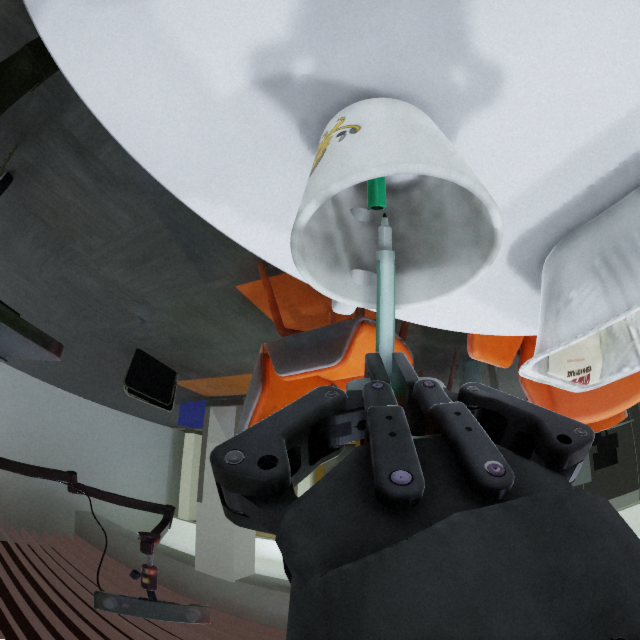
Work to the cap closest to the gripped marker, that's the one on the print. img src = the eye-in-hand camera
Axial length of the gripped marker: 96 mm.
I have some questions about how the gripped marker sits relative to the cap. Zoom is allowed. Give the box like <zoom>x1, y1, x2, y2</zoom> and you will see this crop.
<zoom>340, 200, 440, 300</zoom>
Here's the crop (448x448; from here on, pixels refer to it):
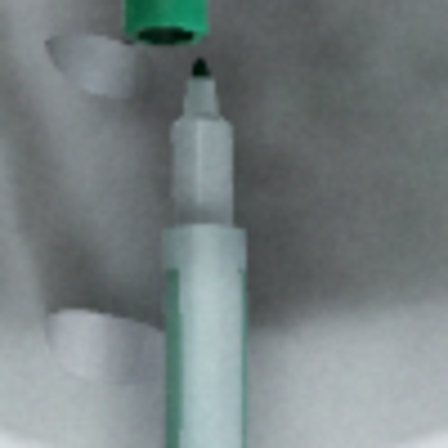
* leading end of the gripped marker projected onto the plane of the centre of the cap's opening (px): (199, 39)
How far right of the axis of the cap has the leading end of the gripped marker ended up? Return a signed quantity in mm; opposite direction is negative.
4
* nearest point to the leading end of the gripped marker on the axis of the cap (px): (166, 54)
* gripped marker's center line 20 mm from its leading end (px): (203, 219)
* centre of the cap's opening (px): (165, 35)
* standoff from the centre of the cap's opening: 2 mm
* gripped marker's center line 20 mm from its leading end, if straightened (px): (203, 219)
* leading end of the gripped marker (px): (199, 57)
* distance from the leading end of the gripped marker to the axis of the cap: 4 mm
